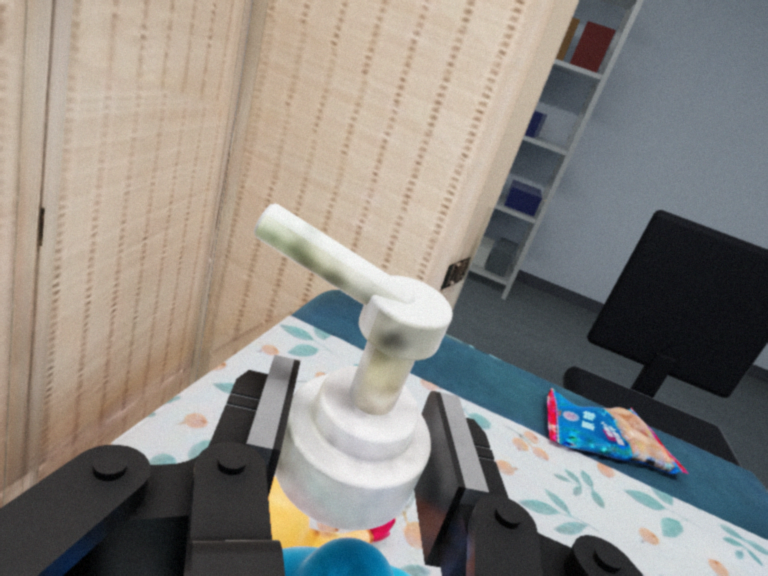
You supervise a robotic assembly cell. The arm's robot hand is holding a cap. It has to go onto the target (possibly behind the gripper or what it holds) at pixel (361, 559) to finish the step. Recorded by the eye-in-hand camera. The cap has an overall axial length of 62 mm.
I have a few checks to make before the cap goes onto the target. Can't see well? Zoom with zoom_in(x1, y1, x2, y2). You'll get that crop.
zoom_in(160, 246, 490, 576)
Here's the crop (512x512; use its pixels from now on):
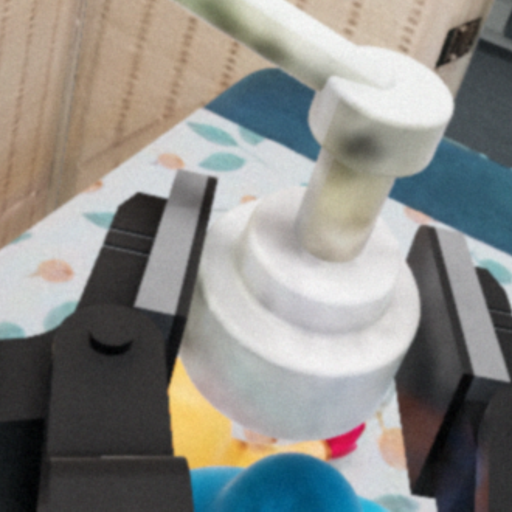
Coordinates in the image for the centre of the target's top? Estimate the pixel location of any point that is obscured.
(311, 485)
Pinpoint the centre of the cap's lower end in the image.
(284, 343)
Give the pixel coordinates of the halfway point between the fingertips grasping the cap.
(306, 267)
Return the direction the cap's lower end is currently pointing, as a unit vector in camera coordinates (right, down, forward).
[-0.31, 0.82, 0.49]
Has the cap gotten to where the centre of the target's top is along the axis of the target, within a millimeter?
no
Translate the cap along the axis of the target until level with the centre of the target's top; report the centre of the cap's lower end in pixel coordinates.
(232, 480)
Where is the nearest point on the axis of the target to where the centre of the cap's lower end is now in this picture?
(370, 353)
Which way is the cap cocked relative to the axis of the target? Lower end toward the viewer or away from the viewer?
away
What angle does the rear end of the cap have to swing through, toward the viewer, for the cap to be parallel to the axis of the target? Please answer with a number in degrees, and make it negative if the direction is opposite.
-7
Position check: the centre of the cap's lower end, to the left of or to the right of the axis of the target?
left
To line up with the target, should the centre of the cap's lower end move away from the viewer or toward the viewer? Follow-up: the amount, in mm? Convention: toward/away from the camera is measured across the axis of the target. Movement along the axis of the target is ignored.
away, 6.3 mm
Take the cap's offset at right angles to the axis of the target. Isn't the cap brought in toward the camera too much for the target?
Yes
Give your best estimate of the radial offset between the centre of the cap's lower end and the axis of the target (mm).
15.0 mm
